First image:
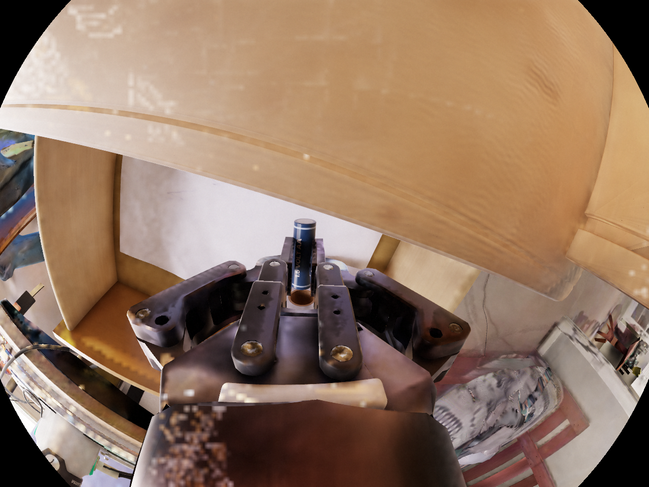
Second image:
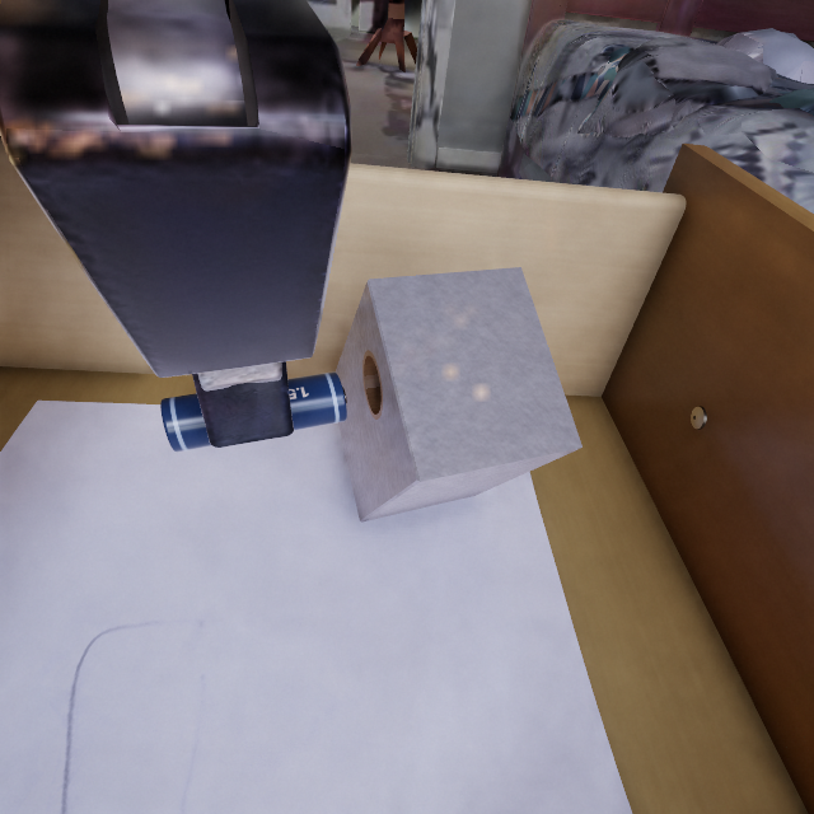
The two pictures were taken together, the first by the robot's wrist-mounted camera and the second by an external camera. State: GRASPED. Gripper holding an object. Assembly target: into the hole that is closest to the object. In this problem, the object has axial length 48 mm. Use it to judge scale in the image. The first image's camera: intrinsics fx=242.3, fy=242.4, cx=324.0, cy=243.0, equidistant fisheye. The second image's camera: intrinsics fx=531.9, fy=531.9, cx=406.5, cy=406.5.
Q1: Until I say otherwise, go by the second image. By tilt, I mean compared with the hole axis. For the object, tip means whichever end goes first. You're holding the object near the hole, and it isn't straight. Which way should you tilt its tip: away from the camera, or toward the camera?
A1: away
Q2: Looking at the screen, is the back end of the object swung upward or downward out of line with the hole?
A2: downward
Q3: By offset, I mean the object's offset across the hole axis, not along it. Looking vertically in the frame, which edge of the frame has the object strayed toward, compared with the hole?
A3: The bottom edge
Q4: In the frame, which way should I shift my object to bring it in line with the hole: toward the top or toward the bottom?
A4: top
